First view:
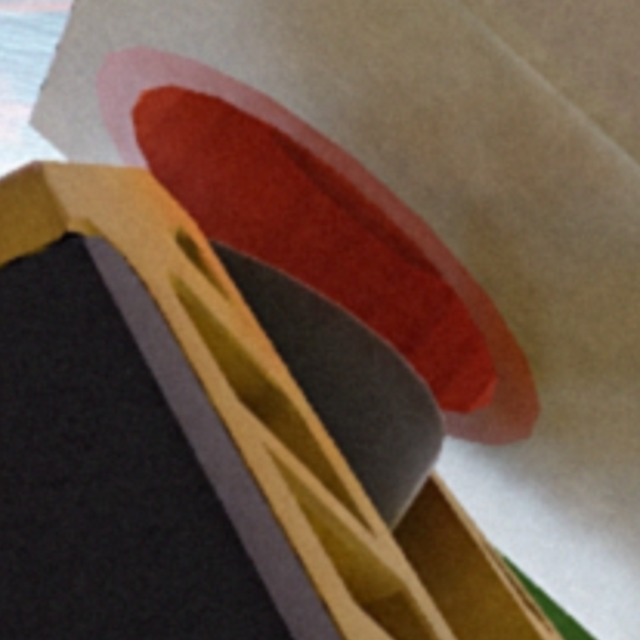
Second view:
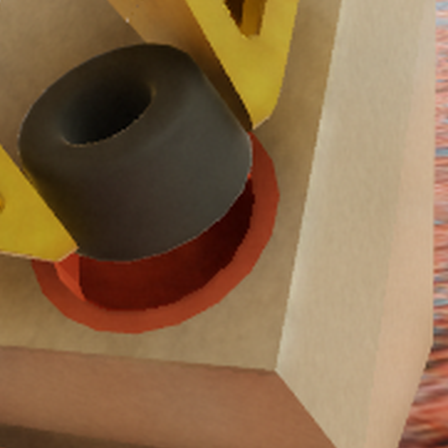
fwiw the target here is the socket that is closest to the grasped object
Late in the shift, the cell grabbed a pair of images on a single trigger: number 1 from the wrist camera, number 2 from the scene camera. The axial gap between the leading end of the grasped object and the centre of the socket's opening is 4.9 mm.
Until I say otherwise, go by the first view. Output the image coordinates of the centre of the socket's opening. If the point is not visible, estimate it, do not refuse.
x=307, y=255
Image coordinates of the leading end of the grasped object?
x=255, y=334
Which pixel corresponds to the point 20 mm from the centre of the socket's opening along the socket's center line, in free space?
x=79, y=512
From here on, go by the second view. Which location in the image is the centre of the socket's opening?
x=146, y=215
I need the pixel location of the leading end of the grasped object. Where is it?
x=151, y=187
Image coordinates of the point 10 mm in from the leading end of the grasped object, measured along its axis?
x=116, y=128
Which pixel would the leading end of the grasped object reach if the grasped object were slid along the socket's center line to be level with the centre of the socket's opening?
x=167, y=208
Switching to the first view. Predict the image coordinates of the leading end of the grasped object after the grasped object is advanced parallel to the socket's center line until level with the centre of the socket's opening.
x=307, y=274
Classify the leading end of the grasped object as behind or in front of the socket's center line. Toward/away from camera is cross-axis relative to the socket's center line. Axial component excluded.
behind
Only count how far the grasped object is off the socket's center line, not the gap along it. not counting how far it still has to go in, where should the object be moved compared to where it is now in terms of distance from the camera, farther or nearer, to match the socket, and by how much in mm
nearer, 2.7 mm
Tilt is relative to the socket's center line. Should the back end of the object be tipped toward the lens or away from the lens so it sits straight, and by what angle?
Away from the lens, 3°
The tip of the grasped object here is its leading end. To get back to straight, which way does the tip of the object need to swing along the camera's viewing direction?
Toward the camera
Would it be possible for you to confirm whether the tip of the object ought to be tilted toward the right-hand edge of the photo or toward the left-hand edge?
It ought to be tilted toward the right-hand edge.
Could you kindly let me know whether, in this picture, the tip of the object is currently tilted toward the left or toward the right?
The tip is tilted toward the left.
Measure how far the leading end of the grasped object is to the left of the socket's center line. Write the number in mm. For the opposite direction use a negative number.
-0.8
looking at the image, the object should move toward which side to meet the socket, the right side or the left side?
the left side
